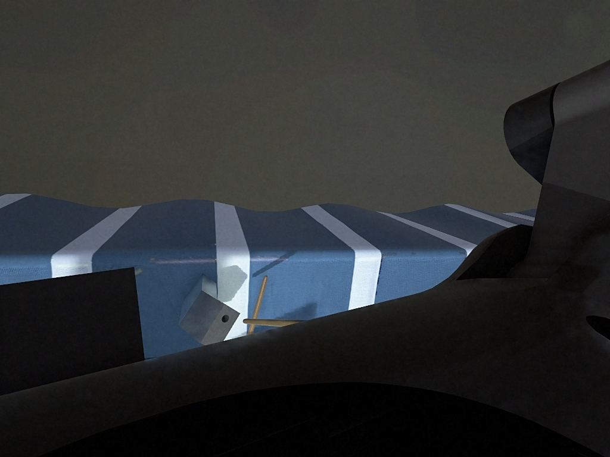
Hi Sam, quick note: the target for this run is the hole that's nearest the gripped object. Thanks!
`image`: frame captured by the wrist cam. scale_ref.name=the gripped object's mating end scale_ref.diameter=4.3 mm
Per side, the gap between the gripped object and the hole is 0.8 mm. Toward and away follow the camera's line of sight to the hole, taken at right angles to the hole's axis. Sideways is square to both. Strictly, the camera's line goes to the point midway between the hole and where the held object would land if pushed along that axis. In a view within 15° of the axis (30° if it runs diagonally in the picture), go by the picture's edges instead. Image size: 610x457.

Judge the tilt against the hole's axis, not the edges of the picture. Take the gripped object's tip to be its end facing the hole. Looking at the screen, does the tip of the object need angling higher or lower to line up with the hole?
Higher

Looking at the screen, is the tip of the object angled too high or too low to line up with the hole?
Too low

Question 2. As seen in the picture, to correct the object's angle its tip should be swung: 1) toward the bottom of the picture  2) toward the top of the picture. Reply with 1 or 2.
2

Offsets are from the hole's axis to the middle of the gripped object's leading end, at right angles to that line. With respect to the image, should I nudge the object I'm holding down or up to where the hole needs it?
down

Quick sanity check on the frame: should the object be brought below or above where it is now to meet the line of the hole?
Below

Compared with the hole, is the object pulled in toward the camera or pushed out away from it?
Pushed out

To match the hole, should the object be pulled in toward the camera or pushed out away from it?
Pulled in

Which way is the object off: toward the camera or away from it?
Away from the camera, 7.7 mm.
